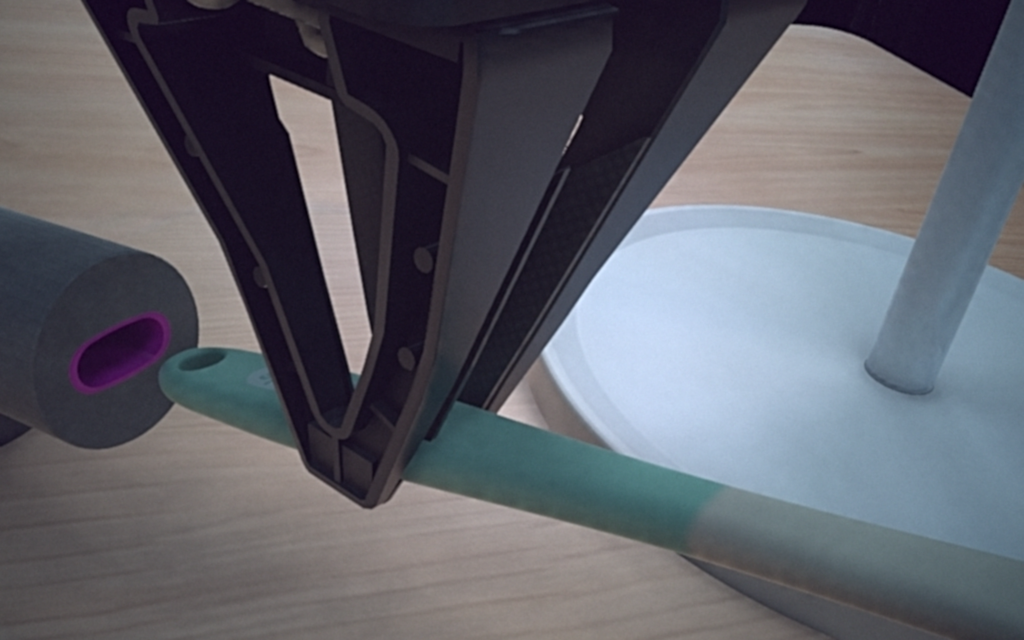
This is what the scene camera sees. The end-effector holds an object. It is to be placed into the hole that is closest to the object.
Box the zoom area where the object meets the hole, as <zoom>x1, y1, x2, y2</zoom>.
<zoom>0, 160, 390, 550</zoom>
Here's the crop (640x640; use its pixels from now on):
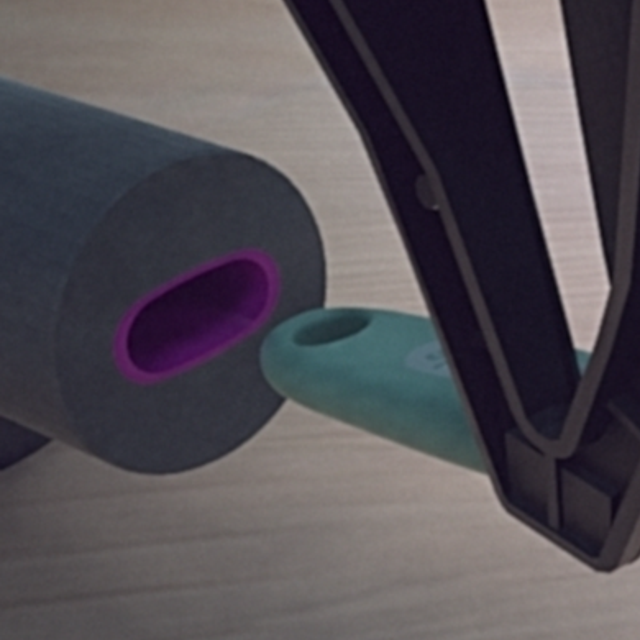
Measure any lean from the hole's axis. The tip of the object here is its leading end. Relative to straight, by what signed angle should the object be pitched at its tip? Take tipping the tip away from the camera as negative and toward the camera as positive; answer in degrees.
+8°
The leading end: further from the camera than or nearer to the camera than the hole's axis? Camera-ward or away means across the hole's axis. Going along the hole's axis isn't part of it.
Further
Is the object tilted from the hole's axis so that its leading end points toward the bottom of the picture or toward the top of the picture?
Down
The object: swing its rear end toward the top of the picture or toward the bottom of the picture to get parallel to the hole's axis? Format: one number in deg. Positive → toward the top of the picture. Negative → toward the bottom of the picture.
-3
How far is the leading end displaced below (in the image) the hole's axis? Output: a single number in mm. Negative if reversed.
-1
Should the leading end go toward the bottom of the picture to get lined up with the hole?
Yes
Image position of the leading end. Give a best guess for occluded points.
[287, 340]
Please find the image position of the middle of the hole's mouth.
[200, 315]
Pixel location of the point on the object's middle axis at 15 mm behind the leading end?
[379, 366]
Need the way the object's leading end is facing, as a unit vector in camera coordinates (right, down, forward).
[-0.77, -0.14, 0.62]
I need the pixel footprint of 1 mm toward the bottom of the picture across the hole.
9.7
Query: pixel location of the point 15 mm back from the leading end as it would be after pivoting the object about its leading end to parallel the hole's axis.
[391, 379]
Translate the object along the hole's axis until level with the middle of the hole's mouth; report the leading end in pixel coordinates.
[219, 314]
